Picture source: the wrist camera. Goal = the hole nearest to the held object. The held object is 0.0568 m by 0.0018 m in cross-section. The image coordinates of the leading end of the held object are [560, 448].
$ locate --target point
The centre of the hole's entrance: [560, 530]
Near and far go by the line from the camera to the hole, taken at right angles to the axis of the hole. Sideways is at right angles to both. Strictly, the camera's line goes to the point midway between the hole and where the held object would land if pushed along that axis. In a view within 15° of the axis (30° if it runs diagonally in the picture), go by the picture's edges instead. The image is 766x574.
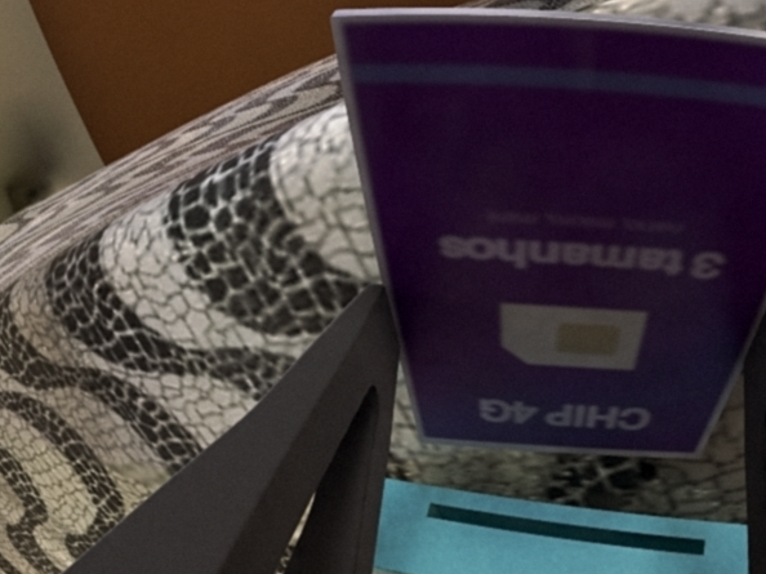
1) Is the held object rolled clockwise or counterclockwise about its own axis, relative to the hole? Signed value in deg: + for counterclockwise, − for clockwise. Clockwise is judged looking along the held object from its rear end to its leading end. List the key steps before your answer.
Across its leading end, its midline runs from [421, 438] to [697, 455]
Matched to the hole, that would run from [425, 421] to [697, 472]
So it's rolled about 8° counterclockwise
Answer: +8

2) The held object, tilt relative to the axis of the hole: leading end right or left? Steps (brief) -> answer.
Leading end at [560, 448]
50 mm back along its center line: [579, 285]
If it were straight, that would be at [505, 321]
The difference has a component of 83.3 px right
At about 7.13 px/mm, that's 83.3 / 7.13 = 11.7 mm
Its rear end leans asin(11.7 / 50) = 14° that way, so its leading end points left
Answer: left

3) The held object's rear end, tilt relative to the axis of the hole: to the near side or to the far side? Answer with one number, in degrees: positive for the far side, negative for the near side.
+1

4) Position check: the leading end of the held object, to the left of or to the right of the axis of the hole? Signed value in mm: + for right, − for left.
+7.6

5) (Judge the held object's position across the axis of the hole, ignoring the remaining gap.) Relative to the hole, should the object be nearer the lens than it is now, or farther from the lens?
Nearer

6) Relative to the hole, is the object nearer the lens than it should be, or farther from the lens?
Farther

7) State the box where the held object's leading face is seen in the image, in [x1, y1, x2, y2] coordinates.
[420, 435, 698, 459]

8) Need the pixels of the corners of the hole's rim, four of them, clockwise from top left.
[430, 502], [705, 539], [703, 555], [426, 516]

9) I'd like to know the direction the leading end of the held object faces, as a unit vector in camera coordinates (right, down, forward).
[-0.02, 0.61, 0.79]

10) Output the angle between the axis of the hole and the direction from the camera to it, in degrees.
16

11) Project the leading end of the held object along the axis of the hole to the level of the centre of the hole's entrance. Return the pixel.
[565, 459]
